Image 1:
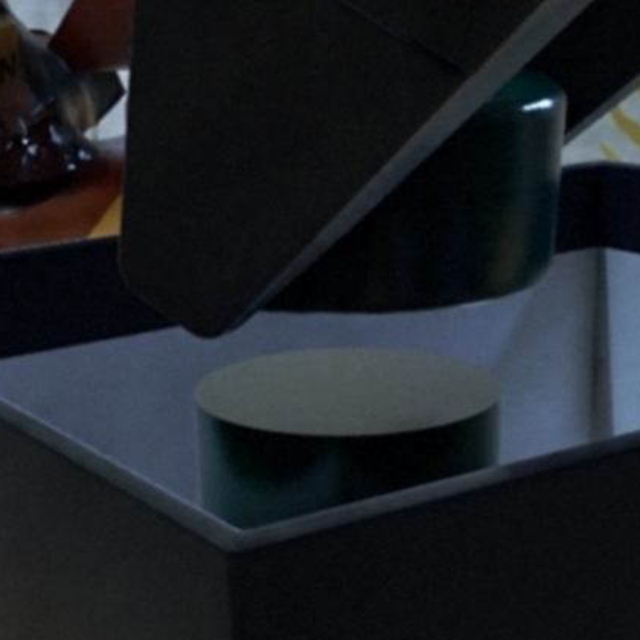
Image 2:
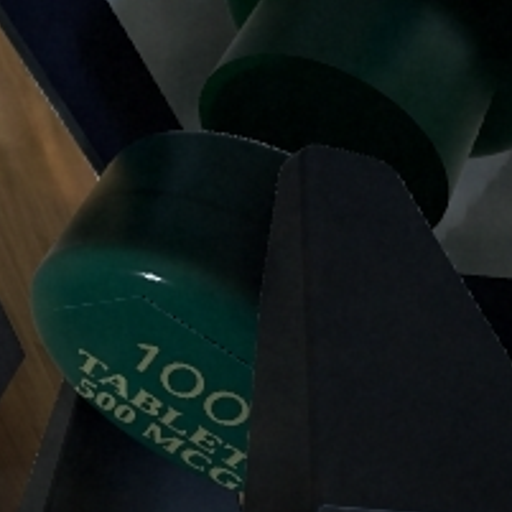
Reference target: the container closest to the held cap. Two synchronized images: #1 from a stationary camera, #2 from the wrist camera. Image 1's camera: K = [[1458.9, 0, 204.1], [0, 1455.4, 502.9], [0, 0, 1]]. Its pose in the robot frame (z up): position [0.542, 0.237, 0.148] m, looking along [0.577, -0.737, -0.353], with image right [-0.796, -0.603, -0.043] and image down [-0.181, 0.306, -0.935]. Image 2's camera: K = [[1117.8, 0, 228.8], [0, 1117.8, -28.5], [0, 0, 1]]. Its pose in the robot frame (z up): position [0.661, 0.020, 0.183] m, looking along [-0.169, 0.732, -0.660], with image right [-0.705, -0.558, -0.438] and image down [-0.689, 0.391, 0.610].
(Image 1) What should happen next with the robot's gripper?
Move the held cap 1 mm right and 4 mm farther from the camera. Then guide it straight on.
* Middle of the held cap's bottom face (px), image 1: (340, 270)
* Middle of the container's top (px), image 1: (346, 387)
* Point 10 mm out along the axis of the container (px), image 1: (345, 289)
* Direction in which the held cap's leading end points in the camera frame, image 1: [0.02, 0.94, 0.35]
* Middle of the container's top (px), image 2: (318, 155)
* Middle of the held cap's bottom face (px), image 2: (264, 255)
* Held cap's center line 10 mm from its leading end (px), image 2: (226, 330)
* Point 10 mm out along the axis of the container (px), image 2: (283, 221)
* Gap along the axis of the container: 13 mm
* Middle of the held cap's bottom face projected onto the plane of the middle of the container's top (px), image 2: (309, 171)
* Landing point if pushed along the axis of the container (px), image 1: (341, 397)
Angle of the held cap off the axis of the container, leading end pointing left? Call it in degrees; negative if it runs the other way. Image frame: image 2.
+1
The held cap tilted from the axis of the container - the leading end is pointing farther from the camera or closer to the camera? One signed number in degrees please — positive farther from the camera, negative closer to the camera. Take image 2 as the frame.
+1
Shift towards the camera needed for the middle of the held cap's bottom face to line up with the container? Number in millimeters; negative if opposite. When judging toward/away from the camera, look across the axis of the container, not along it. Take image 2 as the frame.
+4
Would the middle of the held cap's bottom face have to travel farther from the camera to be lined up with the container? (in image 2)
No
